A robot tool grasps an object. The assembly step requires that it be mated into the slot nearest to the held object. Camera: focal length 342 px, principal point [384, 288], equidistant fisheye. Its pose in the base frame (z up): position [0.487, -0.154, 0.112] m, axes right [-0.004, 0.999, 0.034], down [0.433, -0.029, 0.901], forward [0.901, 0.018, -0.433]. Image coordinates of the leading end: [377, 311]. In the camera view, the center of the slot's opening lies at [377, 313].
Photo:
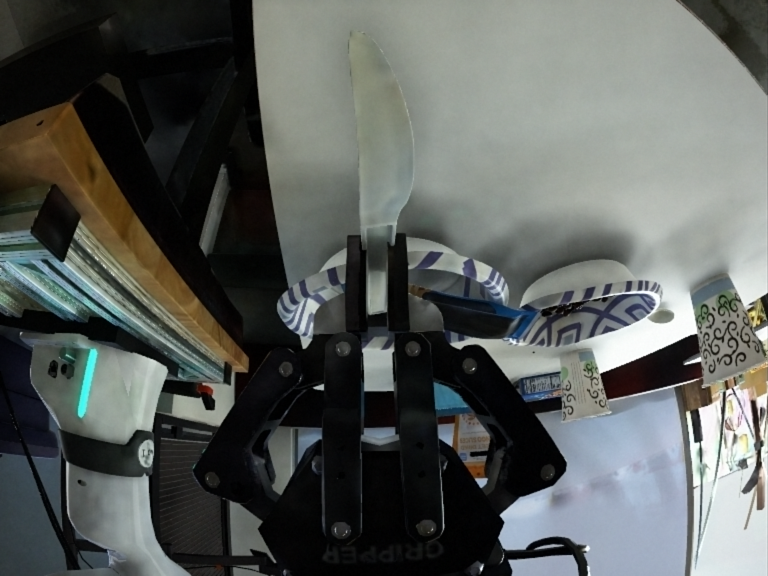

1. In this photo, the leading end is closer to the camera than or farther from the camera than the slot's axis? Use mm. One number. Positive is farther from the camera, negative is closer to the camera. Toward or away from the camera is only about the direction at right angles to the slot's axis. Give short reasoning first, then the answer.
Leading end at [377, 311], slot at [377, 313]
Gap along the axis ≈ 5.9 mm
Pushed straight in, it lands at [377, 315]
Its miss has a component of 2.7 px closer to the camera
Scale that way ≈ 1.71 px/mm
Offset = 2.7 / 1.71 = 1.6 mm
=> -1.6
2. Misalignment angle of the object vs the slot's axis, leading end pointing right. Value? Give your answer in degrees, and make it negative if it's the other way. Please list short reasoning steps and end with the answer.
Leading end at [377, 311]
50 mm back along its center line: [377, 261]
If it were straight, that would be at [376, 265]
The difference has a component of 1.3 px right
At about 2.51 px/mm, that's 1.3 / 2.51 = 0.5 mm
Its back end leans asin(0.5 / 50) = 1° that way, so its leading end points left
=> -1
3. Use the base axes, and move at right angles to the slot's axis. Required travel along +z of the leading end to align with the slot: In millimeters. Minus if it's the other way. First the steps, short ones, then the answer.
Move right ≈ -0.1 mm, along [0.00, 1.00, -0.01]
Move farther from the camera ≈ 1.6 mm, along [0.00, -0.01, -1.00]
z: -0.1 × -0.01 + 1.6 × -1.0 = -1.6 mm
=> -1.6
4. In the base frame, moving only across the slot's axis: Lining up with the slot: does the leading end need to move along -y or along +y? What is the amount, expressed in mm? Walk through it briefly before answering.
Move right ≈ -0.1 mm, along [0.00, 1.00, -0.01]
Move farther from the camera ≈ 1.6 mm, along [0.00, -0.01, -1.00]
y: -0.1 × 1.0 + 1.6 × -0.01 = -0.1 mm
=> -y, 0.1 mm
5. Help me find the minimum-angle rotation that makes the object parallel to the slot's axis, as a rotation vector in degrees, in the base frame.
[0, 2, 1]
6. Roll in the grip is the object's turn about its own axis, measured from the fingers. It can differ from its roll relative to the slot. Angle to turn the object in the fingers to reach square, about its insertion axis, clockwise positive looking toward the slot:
+9°
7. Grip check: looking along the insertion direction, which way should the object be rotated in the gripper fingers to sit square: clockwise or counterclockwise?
Clockwise
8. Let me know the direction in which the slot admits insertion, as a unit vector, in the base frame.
[1.00, 0.00, 0.00]
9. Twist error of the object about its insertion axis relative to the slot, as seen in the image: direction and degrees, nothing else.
counterclockwise 9°
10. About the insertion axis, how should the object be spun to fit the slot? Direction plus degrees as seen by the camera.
CW 9°
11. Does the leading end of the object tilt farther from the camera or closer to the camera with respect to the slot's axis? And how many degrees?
closer, 2°
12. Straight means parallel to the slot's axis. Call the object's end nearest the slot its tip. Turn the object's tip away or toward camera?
away
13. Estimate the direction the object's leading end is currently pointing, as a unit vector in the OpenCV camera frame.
[-0.01, 0.46, 0.89]
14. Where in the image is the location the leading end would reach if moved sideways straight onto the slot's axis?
[377, 309]
